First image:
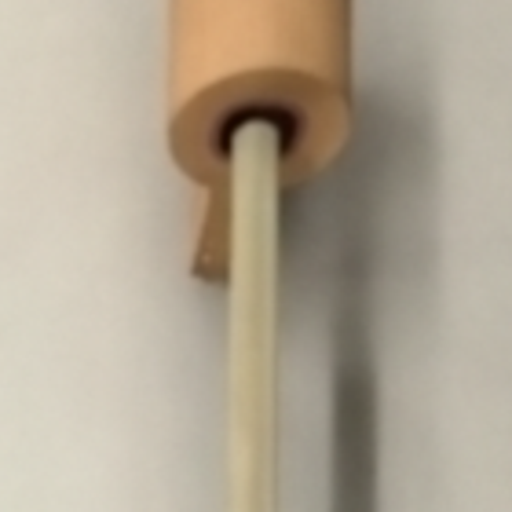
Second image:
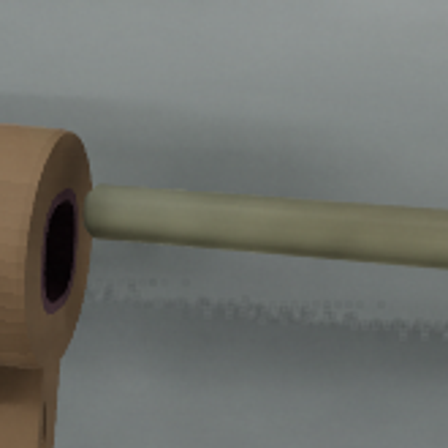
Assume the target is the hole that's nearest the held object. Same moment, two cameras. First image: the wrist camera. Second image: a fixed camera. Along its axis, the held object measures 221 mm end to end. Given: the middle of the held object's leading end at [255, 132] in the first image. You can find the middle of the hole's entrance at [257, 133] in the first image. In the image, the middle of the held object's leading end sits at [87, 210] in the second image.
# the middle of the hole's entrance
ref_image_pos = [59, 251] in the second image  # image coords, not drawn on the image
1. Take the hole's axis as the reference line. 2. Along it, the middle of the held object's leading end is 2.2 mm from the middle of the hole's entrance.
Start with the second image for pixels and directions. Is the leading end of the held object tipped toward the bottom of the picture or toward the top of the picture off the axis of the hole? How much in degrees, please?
down, 2 deg
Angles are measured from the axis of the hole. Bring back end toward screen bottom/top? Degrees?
Toward screen bottom, 2°
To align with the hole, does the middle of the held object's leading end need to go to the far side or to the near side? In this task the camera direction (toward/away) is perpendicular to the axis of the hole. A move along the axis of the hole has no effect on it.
far side
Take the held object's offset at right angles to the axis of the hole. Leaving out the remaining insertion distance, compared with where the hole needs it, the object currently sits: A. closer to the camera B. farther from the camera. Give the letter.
A
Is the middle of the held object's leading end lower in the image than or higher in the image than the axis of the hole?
higher
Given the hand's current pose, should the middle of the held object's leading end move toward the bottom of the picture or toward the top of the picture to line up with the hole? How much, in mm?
down, 3.1 mm
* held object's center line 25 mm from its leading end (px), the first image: [253, 404]
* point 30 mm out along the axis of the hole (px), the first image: [253, 458]
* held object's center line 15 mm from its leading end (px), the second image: [294, 227]
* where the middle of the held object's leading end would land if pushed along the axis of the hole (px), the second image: [58, 207]
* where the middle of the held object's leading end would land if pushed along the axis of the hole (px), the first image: [256, 108]
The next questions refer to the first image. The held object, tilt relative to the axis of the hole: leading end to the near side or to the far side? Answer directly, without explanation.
far side
